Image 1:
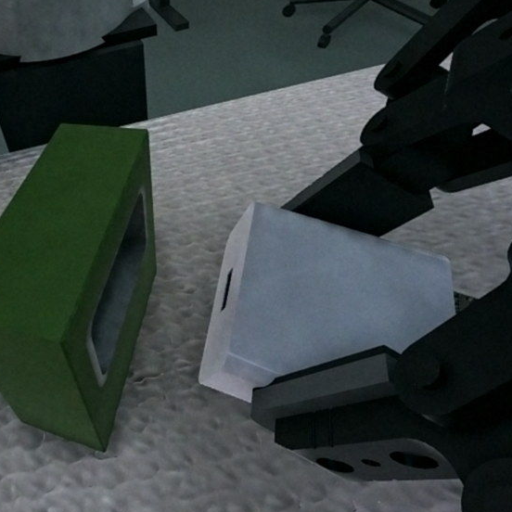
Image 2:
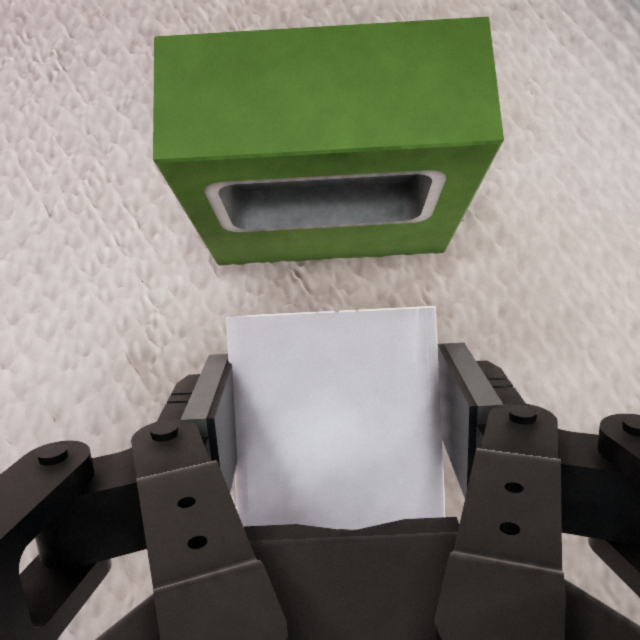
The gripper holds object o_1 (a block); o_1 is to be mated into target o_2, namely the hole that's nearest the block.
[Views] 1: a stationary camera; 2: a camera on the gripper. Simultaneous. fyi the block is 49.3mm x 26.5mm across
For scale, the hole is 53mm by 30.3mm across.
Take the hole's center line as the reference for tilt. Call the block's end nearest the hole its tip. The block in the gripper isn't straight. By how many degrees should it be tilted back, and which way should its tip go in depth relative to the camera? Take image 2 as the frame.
14°, tip away from the camera
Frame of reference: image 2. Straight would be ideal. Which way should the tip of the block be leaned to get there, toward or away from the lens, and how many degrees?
Away from the lens, 14°
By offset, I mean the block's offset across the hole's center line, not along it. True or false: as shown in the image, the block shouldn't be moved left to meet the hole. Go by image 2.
False
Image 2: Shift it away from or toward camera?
Away
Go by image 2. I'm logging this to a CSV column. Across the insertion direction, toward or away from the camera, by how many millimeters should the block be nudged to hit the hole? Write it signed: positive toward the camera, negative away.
-4.1
